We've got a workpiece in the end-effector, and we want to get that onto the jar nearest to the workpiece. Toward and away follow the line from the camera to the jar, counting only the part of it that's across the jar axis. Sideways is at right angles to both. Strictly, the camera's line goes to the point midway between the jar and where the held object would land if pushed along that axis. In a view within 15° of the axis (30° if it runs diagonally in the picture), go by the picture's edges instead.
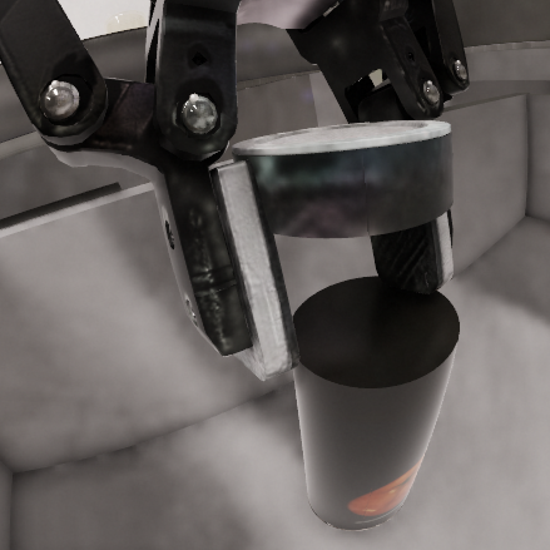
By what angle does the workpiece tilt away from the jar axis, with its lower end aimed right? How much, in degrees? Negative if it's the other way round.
-1

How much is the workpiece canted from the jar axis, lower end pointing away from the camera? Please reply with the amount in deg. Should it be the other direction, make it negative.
-4

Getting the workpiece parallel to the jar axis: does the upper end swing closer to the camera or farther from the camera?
closer

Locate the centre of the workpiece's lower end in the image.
[347, 198]

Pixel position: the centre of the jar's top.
[374, 321]

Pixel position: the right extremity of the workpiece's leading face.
[449, 191]

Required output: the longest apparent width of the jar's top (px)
171 px

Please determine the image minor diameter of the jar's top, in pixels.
110 px

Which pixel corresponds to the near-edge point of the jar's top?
[374, 388]

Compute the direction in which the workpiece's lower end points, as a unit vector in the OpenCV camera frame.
[0.17, 0.96, 0.23]

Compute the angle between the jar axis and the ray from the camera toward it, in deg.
51 degrees

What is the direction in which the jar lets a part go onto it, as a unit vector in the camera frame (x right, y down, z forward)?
[0.21, 0.94, 0.28]

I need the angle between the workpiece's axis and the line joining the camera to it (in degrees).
75 degrees

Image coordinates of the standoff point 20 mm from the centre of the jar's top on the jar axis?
[373, 243]

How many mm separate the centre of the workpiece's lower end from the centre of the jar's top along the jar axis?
30.3 mm

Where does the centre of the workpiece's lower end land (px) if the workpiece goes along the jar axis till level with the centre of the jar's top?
[354, 325]

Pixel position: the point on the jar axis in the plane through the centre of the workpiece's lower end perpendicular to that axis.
[370, 194]
